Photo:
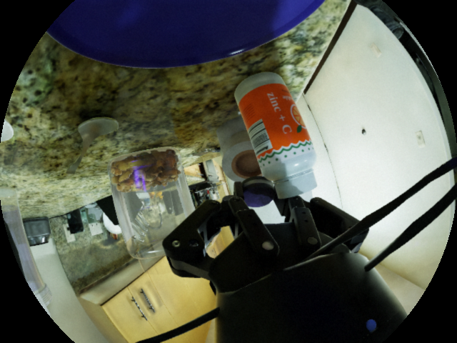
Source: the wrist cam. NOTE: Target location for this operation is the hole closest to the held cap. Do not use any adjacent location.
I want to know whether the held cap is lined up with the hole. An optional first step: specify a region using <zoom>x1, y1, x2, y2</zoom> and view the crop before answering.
<zoom>200, 110, 300, 210</zoom>
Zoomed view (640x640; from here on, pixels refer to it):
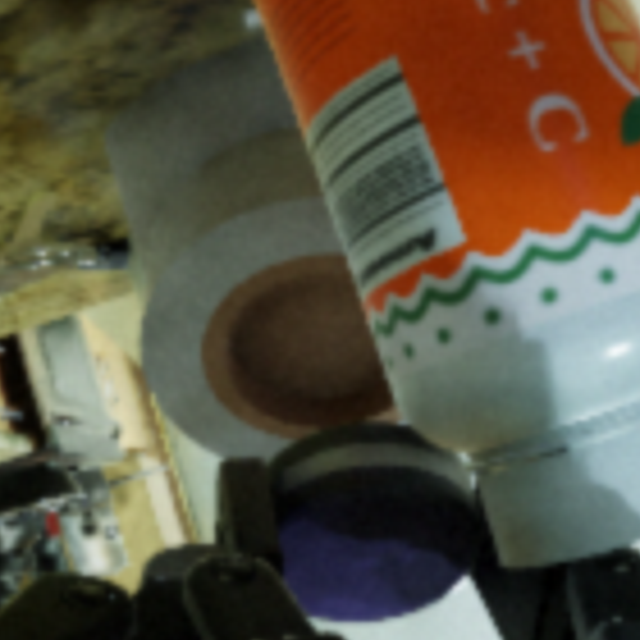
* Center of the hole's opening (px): (327, 355)
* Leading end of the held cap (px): (361, 497)
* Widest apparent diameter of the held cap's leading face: 223 px
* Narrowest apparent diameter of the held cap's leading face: 140 px
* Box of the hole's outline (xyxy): [223, 272, 429, 427]
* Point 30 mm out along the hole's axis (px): (338, 470)
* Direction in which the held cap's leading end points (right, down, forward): [0.02, -0.70, 0.71]
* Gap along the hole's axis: 32 mm
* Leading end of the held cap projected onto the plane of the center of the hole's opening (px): (347, 375)
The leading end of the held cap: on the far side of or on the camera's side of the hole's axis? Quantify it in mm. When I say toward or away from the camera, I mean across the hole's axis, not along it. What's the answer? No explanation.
6 mm to the far side
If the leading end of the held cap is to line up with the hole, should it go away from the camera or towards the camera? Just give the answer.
Towards
